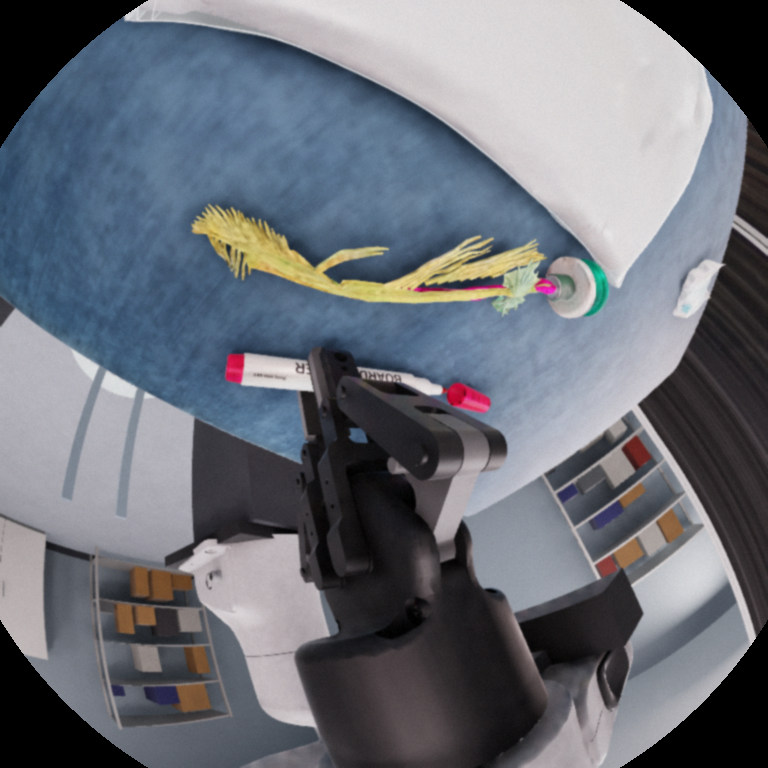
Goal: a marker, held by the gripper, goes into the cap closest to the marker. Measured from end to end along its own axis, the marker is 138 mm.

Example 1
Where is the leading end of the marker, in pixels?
(447, 390)
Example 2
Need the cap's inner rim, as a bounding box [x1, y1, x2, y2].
[448, 385, 463, 403]
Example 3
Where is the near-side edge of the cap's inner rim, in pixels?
(463, 396)
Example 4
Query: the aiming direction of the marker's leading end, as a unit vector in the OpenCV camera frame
[0.85, 0.09, 0.51]
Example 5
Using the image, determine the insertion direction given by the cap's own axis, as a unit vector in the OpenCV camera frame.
[0.74, 0.23, 0.64]
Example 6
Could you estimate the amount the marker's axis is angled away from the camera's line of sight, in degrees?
47 degrees
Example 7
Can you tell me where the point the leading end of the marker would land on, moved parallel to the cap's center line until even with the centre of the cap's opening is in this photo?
(456, 394)
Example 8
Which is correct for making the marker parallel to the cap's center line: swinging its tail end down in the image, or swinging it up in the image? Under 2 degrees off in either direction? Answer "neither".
up
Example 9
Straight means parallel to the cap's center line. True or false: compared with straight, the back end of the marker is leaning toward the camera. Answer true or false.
false
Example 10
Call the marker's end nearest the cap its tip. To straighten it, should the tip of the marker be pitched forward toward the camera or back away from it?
The tip should be pitched back away from the camera.
